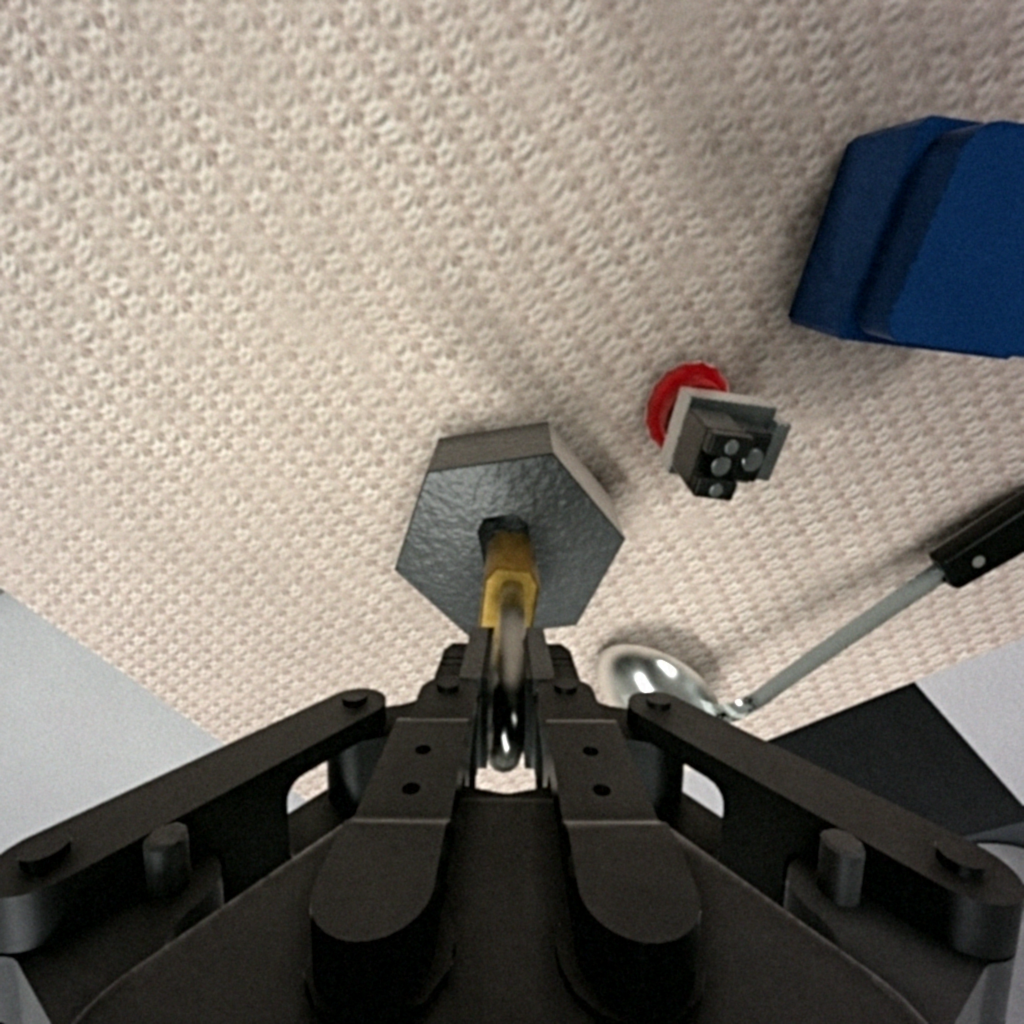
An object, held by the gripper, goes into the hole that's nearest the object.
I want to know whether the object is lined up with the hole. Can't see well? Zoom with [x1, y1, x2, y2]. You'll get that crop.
[280, 410, 740, 870]
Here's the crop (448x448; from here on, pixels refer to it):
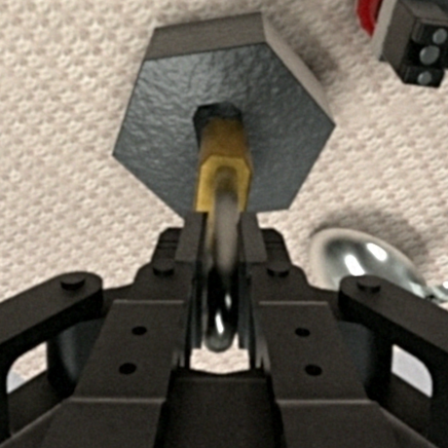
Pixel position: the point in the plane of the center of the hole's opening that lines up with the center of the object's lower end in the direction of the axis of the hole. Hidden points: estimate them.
[222, 147]
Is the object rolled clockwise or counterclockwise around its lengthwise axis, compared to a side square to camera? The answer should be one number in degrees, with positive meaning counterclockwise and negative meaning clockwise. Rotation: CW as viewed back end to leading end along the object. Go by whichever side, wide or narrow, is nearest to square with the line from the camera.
-7
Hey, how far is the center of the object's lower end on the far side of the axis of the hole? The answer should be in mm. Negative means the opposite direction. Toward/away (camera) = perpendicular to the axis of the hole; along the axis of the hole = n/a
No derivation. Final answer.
3.0
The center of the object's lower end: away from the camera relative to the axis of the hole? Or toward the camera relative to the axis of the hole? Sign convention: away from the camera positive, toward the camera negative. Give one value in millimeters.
3.0
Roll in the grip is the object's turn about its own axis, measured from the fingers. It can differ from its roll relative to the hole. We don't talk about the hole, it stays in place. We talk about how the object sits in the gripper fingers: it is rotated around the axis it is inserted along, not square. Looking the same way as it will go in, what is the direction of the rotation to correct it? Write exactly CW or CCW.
CCW
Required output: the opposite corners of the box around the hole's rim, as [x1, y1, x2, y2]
[192, 101, 249, 178]
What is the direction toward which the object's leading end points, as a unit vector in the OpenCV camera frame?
[-0.01, -0.35, 0.94]
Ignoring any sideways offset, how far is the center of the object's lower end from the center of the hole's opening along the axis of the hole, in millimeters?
8.1 mm
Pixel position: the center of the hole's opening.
[221, 141]
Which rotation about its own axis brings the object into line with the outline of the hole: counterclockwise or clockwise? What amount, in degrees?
Counterclockwise, 17°
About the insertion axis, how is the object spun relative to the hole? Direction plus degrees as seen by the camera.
CW 17°
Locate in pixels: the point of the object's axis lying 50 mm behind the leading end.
[221, 232]
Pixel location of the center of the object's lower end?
[221, 159]
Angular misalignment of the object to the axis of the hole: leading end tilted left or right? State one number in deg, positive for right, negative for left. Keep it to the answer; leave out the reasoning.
-1
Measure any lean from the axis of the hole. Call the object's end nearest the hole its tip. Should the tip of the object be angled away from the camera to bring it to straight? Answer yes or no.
no
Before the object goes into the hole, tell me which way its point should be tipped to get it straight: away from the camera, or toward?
Toward
